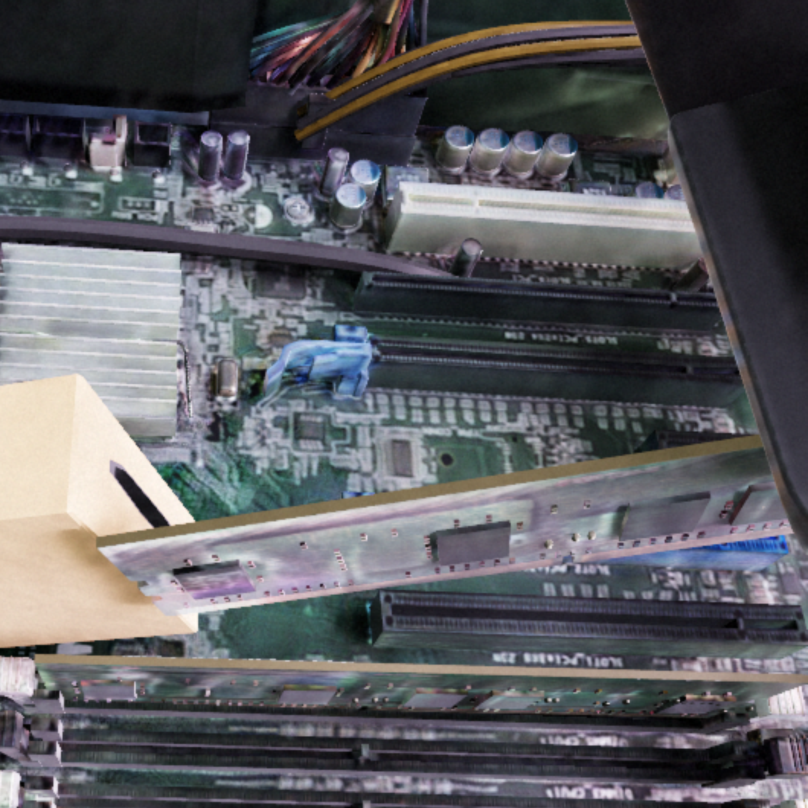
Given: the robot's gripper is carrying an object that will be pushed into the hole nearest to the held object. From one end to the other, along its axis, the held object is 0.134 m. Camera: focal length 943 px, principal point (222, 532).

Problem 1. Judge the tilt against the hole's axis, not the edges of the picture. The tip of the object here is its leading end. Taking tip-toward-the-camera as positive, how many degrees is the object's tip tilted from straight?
3.0 degrees
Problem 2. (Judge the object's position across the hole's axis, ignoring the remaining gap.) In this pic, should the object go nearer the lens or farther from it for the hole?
Farther
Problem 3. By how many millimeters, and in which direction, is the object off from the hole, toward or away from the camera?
15.9 mm toward the camera
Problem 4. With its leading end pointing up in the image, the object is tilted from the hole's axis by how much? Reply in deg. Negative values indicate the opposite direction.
-2.6
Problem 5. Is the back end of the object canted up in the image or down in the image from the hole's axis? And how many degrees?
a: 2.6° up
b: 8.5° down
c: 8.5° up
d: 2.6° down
a
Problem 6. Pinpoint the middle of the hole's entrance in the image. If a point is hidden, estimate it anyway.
(151, 513)
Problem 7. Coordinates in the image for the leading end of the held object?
(134, 581)
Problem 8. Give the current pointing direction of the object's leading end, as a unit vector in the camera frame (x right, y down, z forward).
[-0.97, 0.15, 0.20]
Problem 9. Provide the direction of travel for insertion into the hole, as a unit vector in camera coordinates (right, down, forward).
[-0.96, 0.10, 0.25]
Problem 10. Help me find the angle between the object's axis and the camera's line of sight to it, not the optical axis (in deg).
72.6°
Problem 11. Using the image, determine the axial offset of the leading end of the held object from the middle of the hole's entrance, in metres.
0.0018 m
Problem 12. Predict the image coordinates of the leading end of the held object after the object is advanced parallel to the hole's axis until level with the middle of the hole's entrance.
(122, 582)
